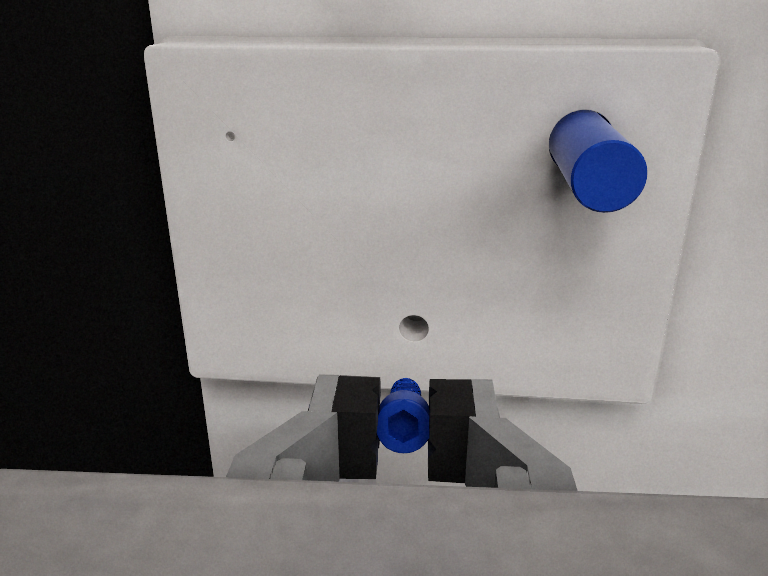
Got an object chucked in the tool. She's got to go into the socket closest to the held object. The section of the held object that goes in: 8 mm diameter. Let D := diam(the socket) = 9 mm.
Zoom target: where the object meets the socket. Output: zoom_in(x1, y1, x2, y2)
zoom_in(260, 230, 550, 520)
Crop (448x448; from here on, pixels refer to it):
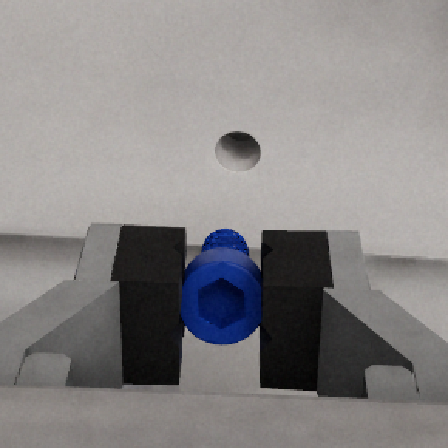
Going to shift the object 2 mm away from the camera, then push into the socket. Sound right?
Not yet. That move goes the wrong way. Swing the object's tail end 18.3° away from the camera, pivoting on its leading end. Shift the object 2 mm toward the camera. Then guide it straight in.
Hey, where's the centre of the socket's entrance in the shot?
[237, 152]
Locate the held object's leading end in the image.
[225, 251]
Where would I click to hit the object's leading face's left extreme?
[201, 248]
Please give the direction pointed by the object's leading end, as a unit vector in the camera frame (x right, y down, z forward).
[0.05, -0.11, 0.99]
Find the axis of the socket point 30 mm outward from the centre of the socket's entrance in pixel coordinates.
[226, 233]
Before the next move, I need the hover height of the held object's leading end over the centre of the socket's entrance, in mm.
33 mm
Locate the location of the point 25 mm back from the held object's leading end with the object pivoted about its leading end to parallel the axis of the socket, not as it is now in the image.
[212, 344]
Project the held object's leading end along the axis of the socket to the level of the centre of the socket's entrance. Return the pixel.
[238, 160]
